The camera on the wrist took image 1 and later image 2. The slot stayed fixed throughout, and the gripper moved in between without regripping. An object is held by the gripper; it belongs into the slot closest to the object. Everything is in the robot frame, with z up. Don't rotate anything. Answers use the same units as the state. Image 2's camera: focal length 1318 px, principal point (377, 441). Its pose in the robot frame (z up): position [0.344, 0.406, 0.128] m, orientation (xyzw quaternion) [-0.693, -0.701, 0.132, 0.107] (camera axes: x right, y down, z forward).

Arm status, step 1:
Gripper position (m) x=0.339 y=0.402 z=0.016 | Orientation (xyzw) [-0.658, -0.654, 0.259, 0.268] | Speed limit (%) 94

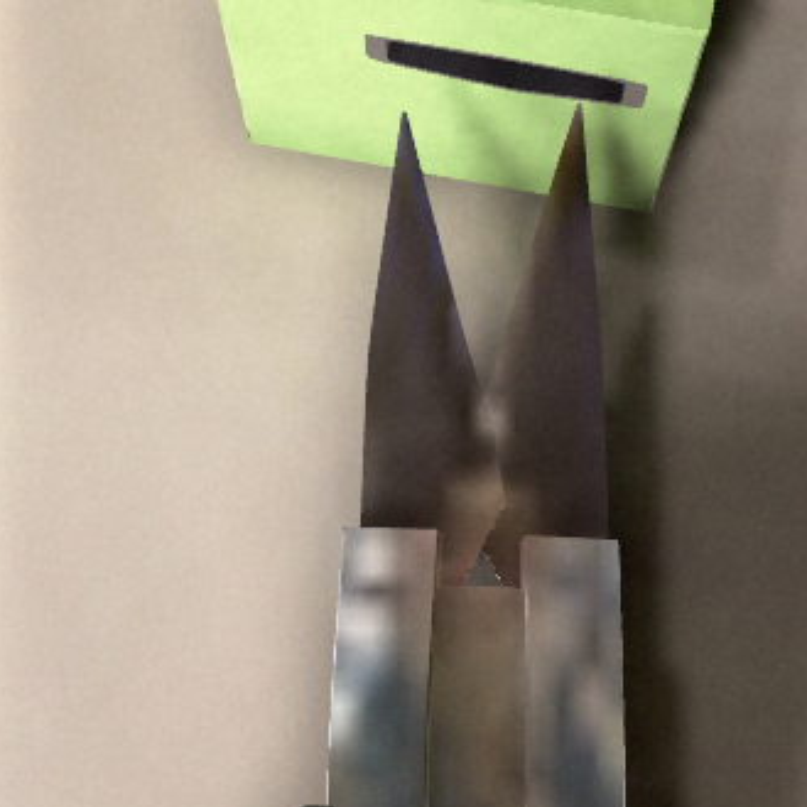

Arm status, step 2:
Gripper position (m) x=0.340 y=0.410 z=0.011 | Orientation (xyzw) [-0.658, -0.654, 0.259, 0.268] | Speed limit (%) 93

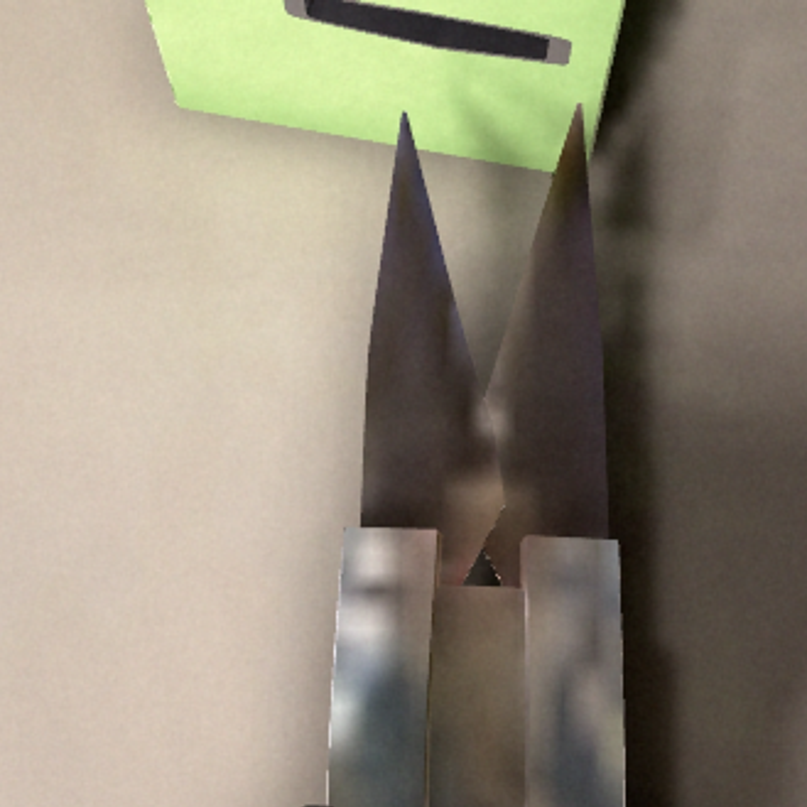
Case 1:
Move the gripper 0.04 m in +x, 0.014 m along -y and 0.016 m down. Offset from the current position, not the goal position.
x=0.040 y=-0.014 z=-0.016

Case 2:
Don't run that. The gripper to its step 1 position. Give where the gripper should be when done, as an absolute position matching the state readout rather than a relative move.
x=0.339 y=0.402 z=0.016
